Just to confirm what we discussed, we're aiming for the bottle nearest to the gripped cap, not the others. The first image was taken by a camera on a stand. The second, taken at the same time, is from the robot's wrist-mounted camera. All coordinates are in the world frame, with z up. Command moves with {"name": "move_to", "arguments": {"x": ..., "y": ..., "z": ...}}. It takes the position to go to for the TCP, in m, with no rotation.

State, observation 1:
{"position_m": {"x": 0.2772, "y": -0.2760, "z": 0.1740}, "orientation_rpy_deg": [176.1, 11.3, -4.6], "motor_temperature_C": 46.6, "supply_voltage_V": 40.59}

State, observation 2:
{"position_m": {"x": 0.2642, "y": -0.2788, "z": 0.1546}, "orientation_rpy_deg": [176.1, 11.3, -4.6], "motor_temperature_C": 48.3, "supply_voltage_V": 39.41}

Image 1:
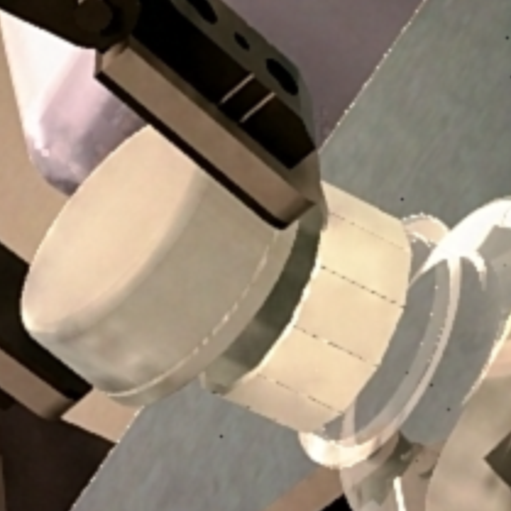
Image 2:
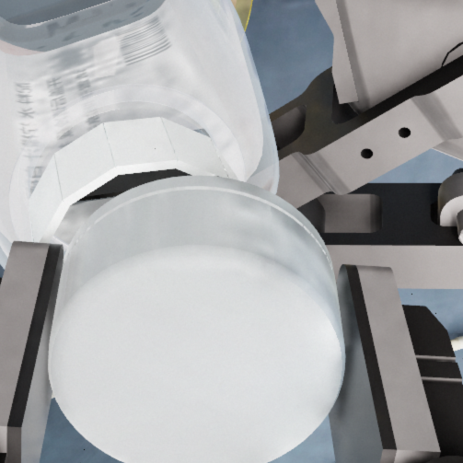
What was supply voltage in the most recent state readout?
39.41 V

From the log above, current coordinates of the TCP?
{"x": 0.2642, "y": -0.2788, "z": 0.1546}
